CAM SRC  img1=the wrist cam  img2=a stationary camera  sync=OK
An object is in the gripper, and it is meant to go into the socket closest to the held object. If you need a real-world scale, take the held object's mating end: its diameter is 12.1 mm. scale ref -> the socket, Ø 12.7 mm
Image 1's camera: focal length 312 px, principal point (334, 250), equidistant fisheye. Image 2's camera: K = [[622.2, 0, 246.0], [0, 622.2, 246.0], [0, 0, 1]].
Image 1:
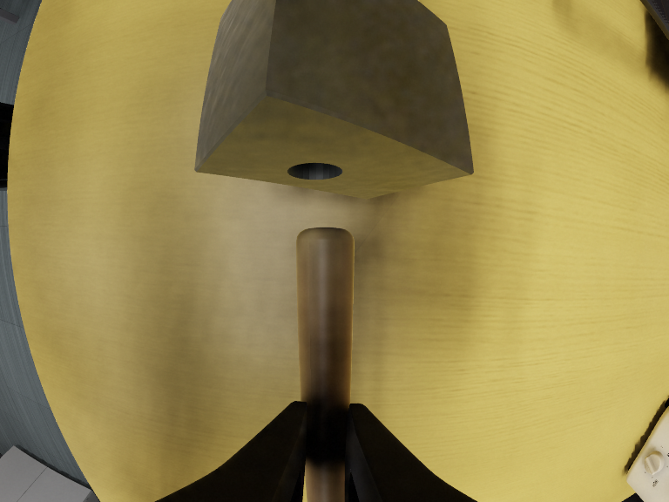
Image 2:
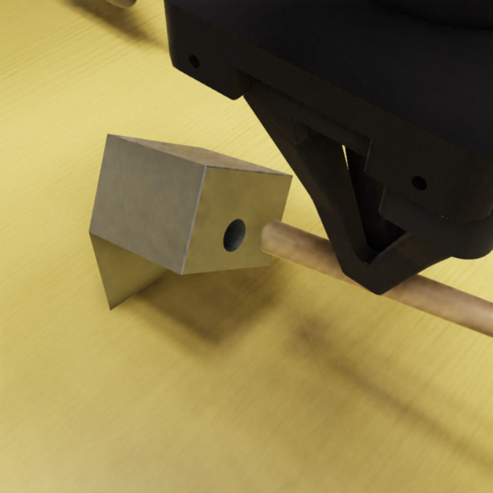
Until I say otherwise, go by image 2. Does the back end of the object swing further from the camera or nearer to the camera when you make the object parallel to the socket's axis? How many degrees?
Further, 1°

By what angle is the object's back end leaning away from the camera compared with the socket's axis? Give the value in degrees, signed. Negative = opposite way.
-1

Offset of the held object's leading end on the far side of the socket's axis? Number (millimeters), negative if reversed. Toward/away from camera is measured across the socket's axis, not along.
-1.7

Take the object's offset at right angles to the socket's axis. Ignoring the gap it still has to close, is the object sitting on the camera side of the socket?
Yes

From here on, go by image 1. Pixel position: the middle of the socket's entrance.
(314, 171)

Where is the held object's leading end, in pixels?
(325, 229)

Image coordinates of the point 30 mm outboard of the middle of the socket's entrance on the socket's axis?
(315, 303)

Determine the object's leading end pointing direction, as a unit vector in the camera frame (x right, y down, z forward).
[0.00, -1.00, 0.06]

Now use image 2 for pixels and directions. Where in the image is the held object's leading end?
(267, 234)

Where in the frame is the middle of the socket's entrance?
(234, 235)

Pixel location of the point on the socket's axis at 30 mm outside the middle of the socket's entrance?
(301, 261)

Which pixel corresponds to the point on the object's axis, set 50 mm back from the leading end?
(393, 283)

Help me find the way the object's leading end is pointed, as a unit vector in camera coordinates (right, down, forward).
[-0.77, -0.32, 0.56]

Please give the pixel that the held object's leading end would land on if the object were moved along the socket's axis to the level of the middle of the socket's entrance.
(236, 223)

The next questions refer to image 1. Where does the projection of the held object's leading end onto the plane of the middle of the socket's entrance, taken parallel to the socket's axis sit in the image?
(325, 165)
